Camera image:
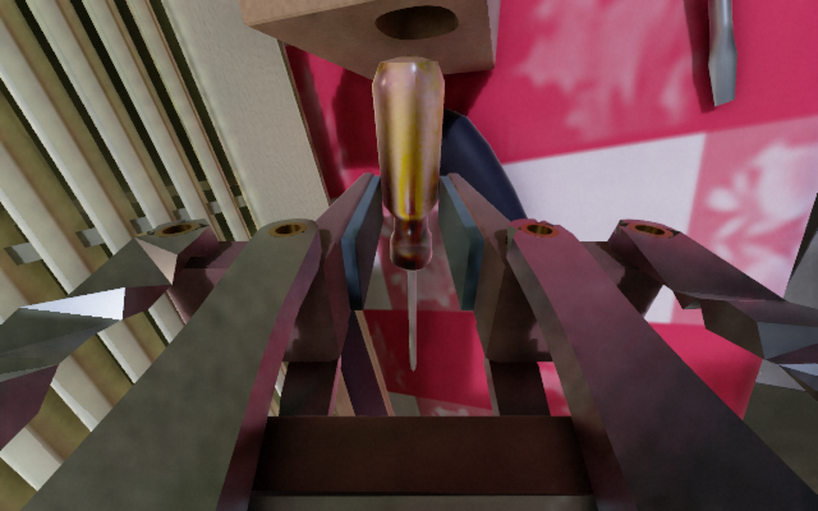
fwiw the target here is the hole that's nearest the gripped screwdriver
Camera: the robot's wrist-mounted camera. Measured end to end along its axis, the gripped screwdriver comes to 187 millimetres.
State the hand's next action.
Swing the gripped screwdriver's rear end 13 deg to the near side, pivoting on its leading end. Move the gripped screwdriver 2.9 mm right and 1.6 mm to the near side. Then push it straight in.
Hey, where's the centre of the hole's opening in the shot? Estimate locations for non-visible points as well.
[417, 25]
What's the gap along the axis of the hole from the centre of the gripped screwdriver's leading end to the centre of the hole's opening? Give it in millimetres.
6.5 mm
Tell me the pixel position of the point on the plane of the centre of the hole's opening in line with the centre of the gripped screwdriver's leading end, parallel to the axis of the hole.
[407, 27]
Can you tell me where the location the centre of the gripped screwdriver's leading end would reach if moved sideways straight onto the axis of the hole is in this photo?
[417, 52]
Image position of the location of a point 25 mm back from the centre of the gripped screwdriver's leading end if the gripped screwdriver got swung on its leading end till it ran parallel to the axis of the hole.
[410, 141]
